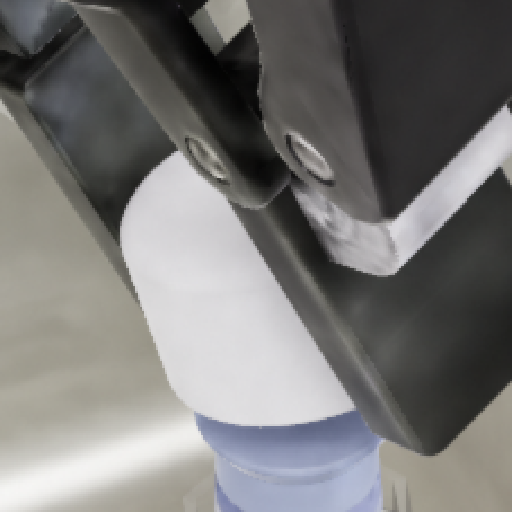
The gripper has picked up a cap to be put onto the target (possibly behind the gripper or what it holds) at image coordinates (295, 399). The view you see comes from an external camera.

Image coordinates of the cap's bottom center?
(318, 328)
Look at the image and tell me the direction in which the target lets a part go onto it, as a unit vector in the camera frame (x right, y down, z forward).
[-0.01, 0.72, 0.69]
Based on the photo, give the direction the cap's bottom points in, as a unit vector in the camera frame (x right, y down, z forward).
[0.25, 0.77, 0.59]
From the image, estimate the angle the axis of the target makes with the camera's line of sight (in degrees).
47°
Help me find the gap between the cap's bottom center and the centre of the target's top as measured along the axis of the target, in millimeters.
6 mm
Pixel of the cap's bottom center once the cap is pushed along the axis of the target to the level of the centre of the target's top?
(319, 374)
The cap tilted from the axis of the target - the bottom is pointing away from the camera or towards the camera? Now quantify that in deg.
towards, 8°
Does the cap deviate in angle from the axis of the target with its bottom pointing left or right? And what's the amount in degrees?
right, 14°
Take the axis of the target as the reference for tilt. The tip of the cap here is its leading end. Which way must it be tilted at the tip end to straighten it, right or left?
left
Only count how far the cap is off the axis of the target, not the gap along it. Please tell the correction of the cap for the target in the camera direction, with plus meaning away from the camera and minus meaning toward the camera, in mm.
-4 mm
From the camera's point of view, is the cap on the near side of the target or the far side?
The far side.
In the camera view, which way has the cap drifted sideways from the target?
To the right
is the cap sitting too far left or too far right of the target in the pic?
too far right
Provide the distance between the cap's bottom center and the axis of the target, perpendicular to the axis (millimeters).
4 mm
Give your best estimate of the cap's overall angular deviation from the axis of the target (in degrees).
16°
